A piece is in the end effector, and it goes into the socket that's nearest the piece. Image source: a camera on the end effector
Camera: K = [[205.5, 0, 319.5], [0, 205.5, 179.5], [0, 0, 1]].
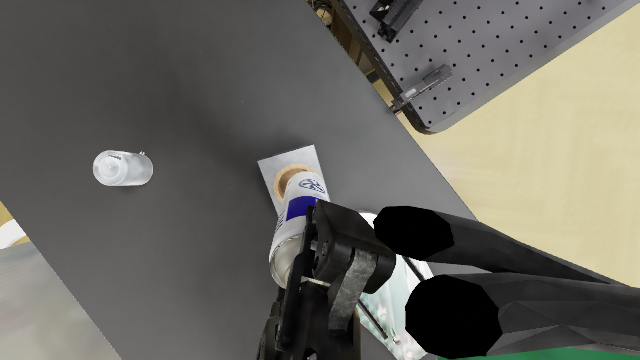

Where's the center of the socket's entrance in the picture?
(297, 187)
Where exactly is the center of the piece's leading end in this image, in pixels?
(305, 189)
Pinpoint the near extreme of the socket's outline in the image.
(299, 168)
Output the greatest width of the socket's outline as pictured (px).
39
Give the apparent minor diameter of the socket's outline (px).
37
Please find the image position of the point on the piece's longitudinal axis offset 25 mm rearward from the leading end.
(306, 195)
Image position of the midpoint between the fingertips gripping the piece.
(306, 238)
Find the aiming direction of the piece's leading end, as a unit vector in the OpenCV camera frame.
[-0.07, -0.32, 0.95]
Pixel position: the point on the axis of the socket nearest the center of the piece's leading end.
(297, 191)
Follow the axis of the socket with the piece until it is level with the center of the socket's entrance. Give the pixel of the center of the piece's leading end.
(306, 185)
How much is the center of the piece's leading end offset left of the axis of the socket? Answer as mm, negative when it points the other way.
-13
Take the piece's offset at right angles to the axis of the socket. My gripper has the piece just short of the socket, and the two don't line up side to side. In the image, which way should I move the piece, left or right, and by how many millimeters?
Left, 13 mm
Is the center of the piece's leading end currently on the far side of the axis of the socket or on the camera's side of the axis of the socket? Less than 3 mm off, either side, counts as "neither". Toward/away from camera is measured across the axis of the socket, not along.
camera's side
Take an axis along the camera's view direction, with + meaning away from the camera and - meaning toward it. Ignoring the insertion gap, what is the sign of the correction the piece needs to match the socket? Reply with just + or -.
+
